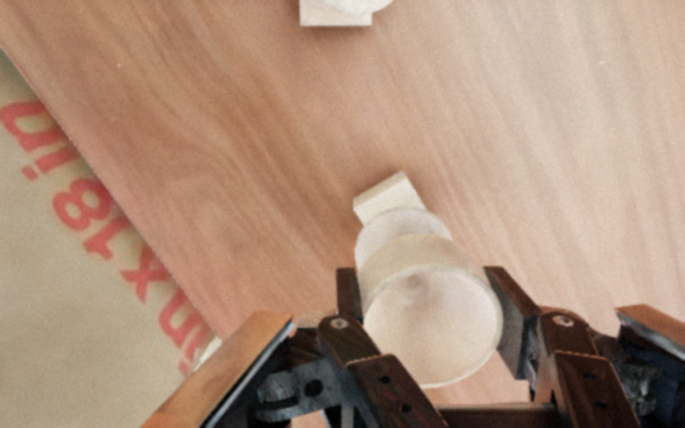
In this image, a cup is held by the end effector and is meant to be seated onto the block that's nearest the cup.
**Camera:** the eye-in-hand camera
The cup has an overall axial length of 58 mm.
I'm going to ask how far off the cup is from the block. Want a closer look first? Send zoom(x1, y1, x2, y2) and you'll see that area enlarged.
zoom(320, 120, 580, 380)
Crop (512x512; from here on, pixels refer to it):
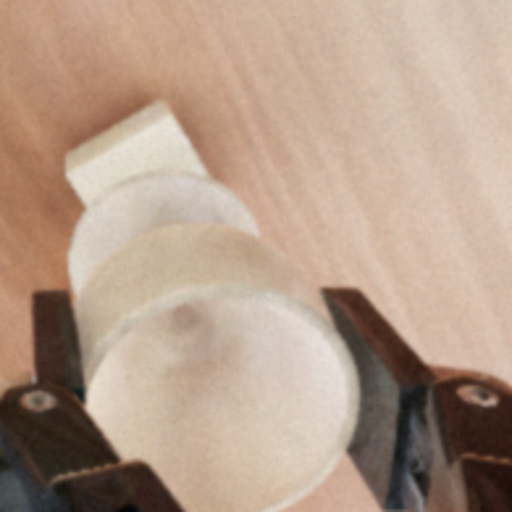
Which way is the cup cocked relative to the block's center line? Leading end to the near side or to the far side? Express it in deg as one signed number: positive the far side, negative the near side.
-0.4
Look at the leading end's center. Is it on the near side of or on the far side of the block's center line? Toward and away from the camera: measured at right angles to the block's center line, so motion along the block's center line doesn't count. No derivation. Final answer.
far side
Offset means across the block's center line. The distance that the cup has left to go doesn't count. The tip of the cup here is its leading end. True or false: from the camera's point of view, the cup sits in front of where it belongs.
False
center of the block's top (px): (146, 193)
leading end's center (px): (163, 255)
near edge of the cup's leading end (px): (139, 171)
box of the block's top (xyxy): [63, 113, 228, 268]
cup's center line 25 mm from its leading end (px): (182, 313)
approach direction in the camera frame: [0.00, -0.37, 0.93]
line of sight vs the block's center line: 23.1°
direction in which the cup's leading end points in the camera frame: [-0.03, -0.37, 0.93]
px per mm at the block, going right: 4.1
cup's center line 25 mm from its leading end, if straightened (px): (179, 313)
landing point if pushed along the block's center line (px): (150, 210)
